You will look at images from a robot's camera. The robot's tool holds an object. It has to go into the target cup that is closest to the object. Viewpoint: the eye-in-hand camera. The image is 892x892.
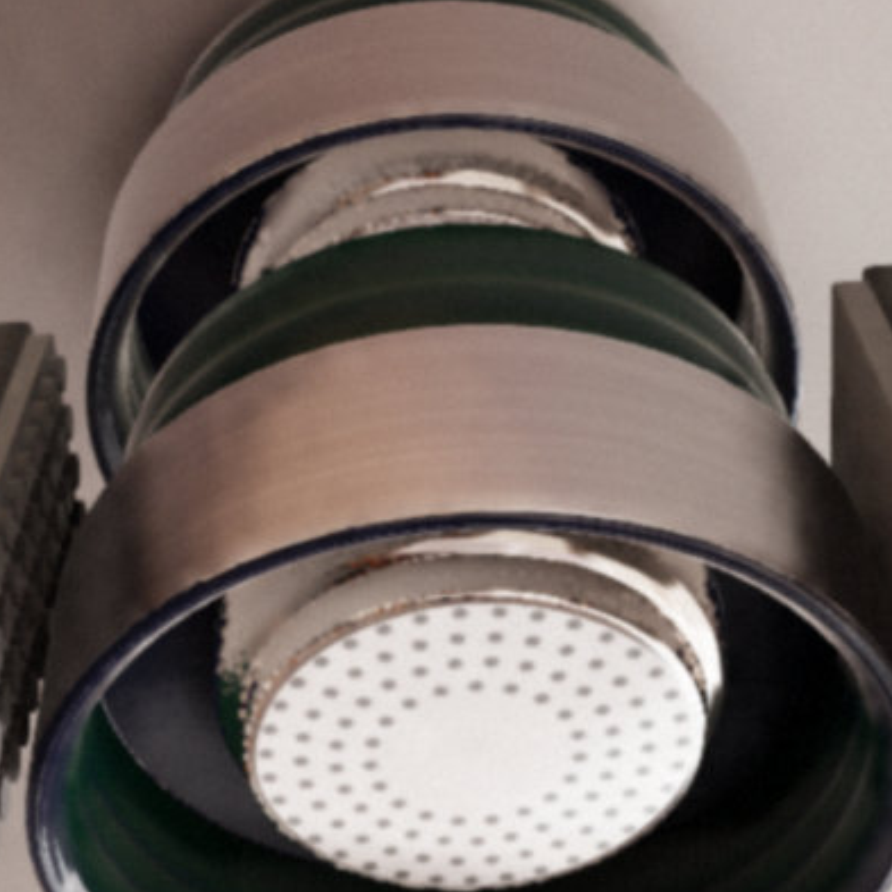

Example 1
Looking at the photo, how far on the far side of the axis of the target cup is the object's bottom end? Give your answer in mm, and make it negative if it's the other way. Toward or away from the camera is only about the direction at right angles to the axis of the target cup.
+0.2
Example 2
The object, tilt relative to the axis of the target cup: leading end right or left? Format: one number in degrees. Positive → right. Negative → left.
+0.7
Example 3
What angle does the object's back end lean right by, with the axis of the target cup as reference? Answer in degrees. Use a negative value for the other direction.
-0.7
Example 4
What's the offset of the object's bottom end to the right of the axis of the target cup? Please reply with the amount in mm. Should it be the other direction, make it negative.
+0.6
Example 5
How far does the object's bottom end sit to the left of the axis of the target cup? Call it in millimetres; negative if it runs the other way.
-0.6
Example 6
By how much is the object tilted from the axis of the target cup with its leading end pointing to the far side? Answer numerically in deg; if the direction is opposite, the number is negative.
-0.7
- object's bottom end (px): (459, 475)
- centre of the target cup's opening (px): (448, 410)
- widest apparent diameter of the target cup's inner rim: 681 px
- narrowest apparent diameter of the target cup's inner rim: 507 px
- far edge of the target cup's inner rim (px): (465, 643)
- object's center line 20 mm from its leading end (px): (469, 651)
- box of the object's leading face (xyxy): [131, 219, 780, 690]
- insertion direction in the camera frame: [-0.06, -0.54, 0.84]
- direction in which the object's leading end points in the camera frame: [-0.05, -0.55, 0.83]
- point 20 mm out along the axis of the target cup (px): (459, 571)
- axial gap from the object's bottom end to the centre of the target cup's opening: 8.4 mm
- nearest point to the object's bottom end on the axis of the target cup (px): (453, 474)
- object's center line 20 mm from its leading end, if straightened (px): (472, 649)
